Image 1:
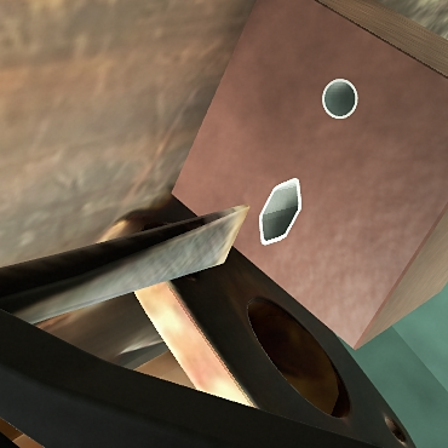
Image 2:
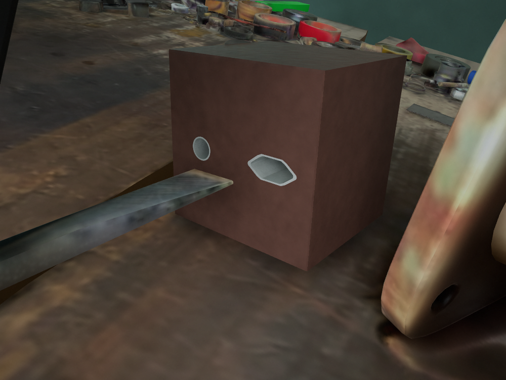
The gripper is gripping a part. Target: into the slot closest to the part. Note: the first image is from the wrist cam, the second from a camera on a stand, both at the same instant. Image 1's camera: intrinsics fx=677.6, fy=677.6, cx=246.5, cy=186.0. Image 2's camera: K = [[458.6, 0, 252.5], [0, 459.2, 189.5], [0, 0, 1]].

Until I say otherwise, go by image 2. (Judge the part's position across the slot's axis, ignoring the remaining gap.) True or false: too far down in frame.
False
